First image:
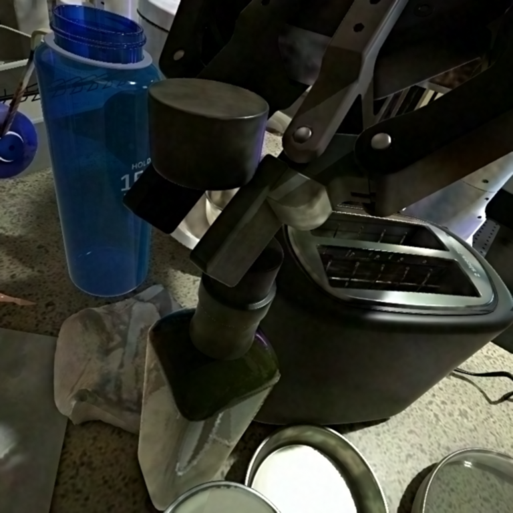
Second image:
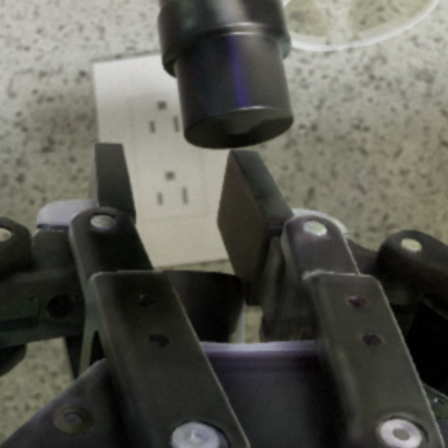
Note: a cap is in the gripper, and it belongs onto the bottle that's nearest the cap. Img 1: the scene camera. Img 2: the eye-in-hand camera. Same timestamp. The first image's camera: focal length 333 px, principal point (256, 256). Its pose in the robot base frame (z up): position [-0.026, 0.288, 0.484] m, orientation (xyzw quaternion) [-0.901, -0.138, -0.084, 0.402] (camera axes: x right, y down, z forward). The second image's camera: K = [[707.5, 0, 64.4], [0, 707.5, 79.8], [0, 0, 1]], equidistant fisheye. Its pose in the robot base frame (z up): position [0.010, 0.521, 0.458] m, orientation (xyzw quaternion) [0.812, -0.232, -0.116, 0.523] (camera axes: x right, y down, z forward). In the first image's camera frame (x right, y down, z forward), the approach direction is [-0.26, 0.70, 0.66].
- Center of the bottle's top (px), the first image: (251, 246)
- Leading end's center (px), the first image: (205, 165)
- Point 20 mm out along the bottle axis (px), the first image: (267, 201)
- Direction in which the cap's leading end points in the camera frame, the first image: [-0.16, 0.75, 0.64]
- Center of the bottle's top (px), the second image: (239, 131)
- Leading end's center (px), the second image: (177, 279)
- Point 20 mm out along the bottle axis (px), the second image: (252, 220)
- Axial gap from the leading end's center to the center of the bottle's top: 28.6 mm
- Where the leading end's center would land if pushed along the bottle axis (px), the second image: (164, 158)
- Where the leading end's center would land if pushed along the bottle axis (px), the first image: (192, 239)

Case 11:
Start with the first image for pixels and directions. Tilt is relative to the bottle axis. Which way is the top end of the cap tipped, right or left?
It's tipped left.

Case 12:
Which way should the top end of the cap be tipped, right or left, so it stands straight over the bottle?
It should be tipped right.

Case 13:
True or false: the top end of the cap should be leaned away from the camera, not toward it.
False

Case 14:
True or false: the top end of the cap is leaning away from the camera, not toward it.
True

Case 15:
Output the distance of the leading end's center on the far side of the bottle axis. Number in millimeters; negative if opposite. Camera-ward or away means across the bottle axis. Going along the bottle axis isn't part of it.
-4.4

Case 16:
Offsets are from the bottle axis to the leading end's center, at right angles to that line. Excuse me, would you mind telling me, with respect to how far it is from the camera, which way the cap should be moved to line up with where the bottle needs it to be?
Farther from the camera
